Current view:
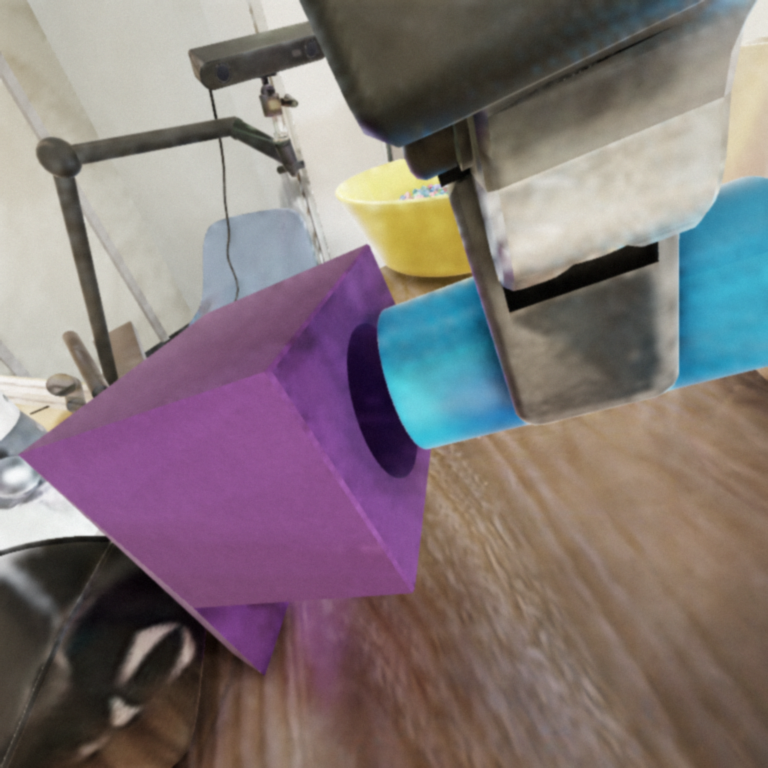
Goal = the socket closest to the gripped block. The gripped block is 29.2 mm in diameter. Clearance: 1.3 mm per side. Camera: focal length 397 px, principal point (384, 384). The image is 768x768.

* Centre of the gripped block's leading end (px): (406, 379)
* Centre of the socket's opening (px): (387, 398)
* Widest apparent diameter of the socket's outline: 159 px
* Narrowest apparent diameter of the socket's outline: 59 px
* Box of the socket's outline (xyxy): [347, 323, 417, 478]
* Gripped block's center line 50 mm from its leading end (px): (689, 292)
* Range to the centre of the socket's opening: 8.1 cm
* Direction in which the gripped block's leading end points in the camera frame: [-0.91, 0.28, 0.30]
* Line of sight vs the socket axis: 68.6°
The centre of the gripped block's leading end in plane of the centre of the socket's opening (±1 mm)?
No
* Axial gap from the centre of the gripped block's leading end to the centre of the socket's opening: 5 mm
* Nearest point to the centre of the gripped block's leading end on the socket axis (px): (407, 393)
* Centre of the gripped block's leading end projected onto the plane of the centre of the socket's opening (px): (386, 384)
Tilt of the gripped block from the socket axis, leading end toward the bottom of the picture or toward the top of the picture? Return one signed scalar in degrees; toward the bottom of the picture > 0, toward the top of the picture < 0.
1.3
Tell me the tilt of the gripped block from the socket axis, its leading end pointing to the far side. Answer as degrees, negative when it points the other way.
-3.6
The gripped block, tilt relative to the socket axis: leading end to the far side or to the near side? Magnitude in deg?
Near side, 3.6°
